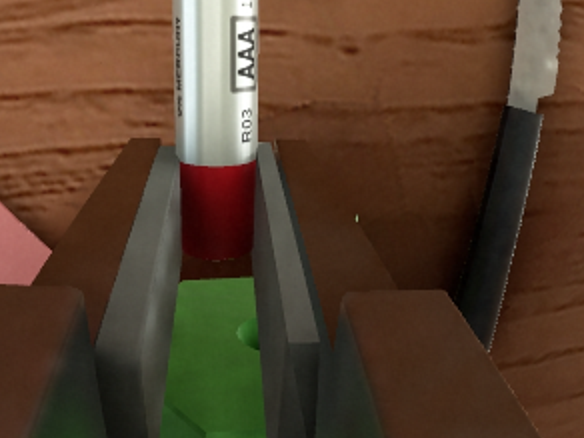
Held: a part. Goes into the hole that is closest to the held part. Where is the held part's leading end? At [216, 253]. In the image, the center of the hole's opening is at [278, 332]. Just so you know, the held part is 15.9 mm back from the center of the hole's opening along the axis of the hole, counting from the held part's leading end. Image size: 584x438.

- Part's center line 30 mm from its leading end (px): [215, 23]
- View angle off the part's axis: 66 degrees
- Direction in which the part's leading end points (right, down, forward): [0.01, 0.94, 0.35]
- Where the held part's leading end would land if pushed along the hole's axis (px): [217, 355]
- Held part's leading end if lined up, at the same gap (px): [282, 236]
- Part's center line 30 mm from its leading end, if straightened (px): [214, 24]
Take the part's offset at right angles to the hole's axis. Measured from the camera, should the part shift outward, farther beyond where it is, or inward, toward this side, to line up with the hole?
Outward
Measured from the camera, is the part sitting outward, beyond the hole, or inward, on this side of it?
Inward
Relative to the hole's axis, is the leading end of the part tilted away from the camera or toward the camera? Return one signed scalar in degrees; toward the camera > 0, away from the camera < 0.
-5
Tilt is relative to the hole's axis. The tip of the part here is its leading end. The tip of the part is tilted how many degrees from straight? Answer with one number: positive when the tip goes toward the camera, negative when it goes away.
-5°
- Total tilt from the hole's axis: 5 degrees
